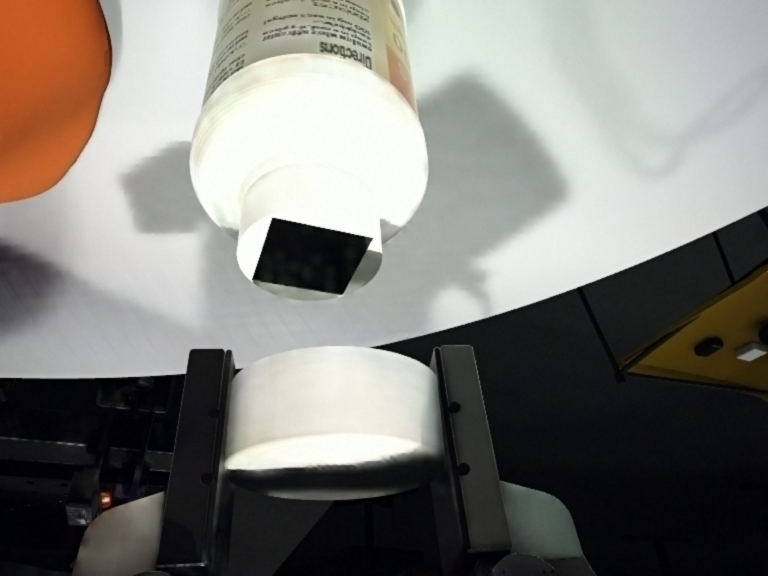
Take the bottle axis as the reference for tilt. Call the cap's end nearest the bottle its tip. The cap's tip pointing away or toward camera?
toward
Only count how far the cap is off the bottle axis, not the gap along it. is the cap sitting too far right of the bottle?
yes
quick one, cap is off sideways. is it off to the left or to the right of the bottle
to the right
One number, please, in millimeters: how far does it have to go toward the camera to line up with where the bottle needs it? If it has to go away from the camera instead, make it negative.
+3.9 mm
